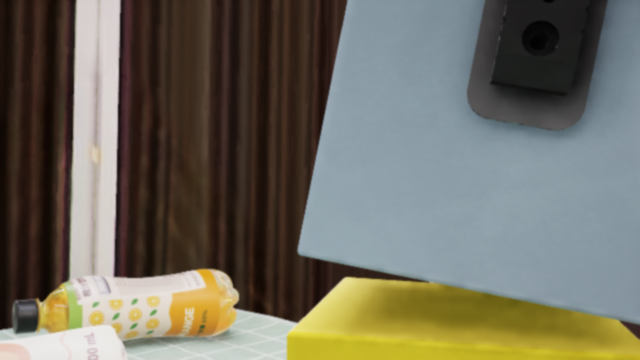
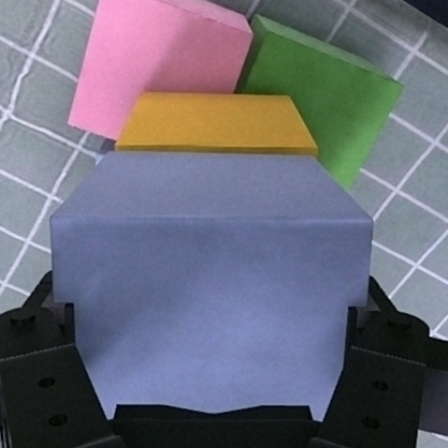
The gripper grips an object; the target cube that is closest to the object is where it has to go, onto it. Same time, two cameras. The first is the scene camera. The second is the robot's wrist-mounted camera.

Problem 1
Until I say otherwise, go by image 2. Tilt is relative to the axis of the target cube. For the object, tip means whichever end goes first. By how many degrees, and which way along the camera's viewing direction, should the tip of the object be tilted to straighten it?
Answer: 9° toward the camera

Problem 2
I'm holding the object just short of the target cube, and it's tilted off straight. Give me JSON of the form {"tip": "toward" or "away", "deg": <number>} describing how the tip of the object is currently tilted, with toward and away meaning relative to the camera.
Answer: {"tip": "away", "deg": 9}

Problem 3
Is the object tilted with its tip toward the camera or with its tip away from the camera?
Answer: It's tilted 9° with its tip away from the camera.

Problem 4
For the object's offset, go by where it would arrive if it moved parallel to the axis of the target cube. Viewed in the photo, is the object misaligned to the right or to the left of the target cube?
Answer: Left

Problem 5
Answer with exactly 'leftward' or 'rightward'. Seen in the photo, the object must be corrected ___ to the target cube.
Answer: rightward

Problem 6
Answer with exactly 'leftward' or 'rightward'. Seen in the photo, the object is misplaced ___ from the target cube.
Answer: leftward
